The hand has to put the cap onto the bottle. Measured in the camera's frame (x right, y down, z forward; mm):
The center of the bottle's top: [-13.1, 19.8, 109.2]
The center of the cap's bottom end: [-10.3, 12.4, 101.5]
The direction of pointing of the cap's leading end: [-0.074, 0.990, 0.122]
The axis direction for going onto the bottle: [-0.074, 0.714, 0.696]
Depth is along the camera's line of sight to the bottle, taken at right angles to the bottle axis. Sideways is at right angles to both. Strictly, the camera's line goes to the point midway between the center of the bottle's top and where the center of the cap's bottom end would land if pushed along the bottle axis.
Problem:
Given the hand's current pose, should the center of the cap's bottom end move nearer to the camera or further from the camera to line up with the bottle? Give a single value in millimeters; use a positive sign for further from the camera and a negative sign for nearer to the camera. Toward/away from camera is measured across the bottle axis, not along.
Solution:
0.5

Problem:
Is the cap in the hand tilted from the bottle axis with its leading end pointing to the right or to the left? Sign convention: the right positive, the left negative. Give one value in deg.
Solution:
-3.7

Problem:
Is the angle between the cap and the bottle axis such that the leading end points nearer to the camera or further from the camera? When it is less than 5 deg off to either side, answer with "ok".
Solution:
nearer
